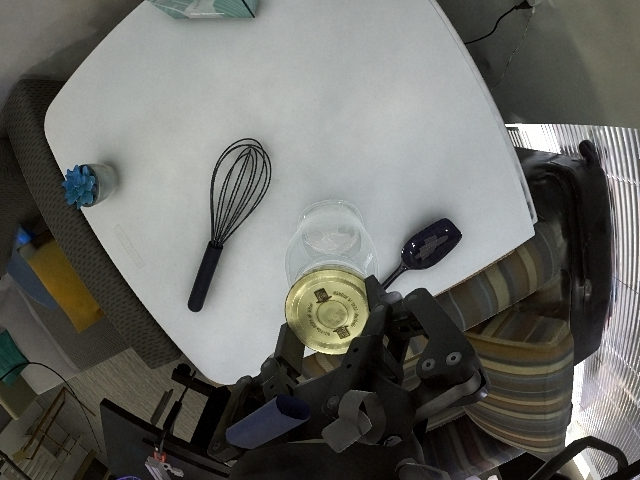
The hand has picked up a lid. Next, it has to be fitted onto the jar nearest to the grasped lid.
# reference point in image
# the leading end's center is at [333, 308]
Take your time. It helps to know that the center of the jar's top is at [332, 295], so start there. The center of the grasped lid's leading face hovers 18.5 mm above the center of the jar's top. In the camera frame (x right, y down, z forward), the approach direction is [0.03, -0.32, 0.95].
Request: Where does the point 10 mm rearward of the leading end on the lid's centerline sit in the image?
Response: [331, 314]
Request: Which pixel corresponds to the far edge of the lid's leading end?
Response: [333, 347]
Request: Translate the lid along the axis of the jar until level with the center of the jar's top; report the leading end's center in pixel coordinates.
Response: [333, 295]
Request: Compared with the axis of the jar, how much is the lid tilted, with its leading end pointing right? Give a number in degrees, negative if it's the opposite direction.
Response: 7
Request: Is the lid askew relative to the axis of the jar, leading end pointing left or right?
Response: right
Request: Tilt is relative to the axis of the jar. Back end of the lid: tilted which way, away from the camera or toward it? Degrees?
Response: Toward the camera, 6°
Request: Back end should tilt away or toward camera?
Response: away
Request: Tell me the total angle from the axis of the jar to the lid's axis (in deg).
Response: 9°
